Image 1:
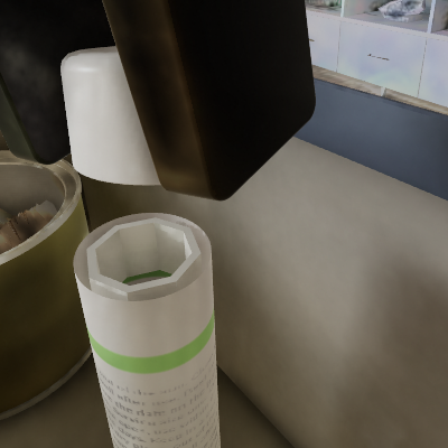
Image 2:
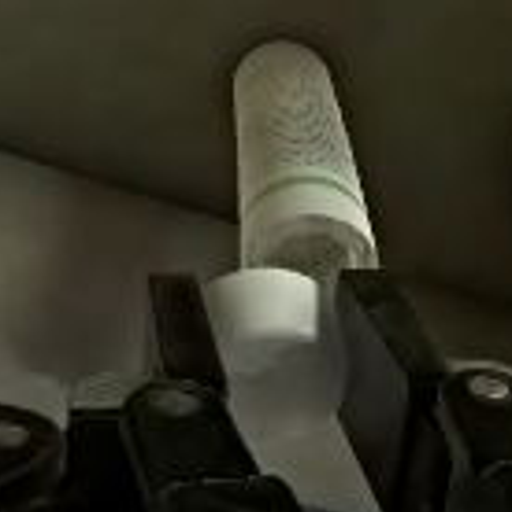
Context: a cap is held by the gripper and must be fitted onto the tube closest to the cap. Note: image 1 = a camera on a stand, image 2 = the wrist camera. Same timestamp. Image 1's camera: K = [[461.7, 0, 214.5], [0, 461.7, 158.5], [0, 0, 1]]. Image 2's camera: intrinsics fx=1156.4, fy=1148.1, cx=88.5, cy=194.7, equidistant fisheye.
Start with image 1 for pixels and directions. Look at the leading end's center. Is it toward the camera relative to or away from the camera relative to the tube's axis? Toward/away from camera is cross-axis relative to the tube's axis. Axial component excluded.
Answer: toward
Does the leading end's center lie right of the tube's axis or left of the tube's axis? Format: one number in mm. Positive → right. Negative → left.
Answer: +5.1
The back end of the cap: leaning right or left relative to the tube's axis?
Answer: right
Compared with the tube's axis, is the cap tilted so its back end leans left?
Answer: no
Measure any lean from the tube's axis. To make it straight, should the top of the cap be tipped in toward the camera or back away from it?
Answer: It should be tipped 10.4 degrees in toward the camera.
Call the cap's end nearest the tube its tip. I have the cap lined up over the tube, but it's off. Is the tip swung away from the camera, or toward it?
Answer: Toward the camera.
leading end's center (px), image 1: [166, 154]
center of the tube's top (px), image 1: [143, 250]
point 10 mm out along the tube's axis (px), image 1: [135, 200]
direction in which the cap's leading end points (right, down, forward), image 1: [0.04, 0.96, 0.28]
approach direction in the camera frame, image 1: [0.04, 0.89, 0.46]
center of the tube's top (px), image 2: [310, 274]
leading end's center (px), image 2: [258, 328]
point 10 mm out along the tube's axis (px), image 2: [315, 304]
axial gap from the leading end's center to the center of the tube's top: 21.7 mm
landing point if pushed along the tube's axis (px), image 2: [253, 260]
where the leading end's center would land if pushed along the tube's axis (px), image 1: [179, 280]
